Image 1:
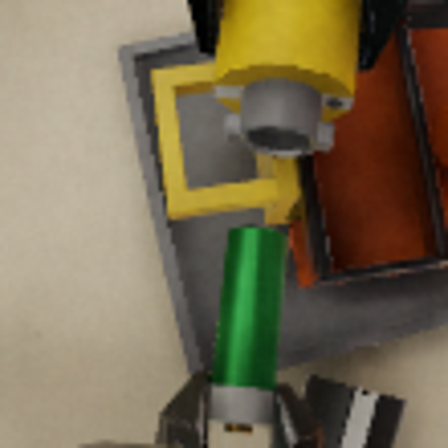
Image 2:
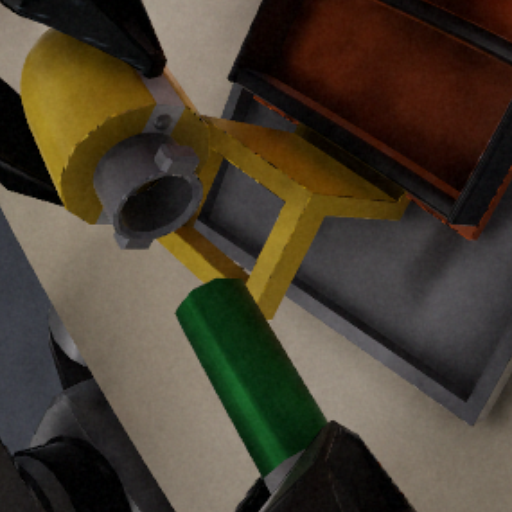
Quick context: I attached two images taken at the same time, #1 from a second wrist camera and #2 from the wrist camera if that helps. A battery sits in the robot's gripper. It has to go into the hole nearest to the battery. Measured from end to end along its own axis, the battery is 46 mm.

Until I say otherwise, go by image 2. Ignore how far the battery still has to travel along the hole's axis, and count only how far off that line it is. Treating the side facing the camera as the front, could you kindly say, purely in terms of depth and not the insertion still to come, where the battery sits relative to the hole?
Behind it
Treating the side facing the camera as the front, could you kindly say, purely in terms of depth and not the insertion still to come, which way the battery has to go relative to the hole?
Toward the front
